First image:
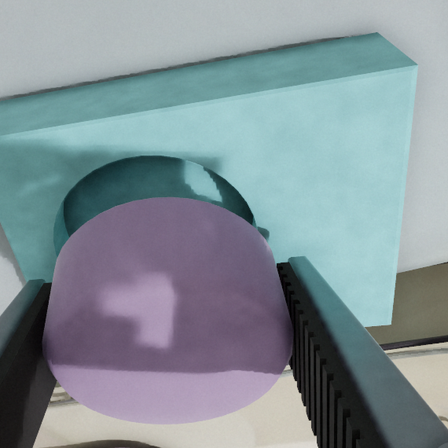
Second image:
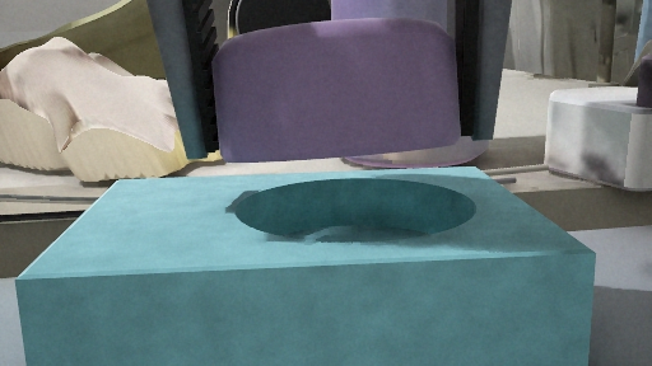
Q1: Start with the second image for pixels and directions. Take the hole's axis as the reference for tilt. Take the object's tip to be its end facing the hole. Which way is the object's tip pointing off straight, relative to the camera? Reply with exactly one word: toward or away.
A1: toward
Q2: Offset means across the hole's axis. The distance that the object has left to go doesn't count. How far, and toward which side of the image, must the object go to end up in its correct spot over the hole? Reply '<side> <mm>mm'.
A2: right 3.2mm
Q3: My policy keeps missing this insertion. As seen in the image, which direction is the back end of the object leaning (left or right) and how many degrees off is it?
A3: Left, 4 degrees
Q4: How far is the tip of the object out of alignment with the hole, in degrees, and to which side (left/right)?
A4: 4 degrees, right
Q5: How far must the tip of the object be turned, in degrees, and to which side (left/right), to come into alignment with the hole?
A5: 4 degrees, left
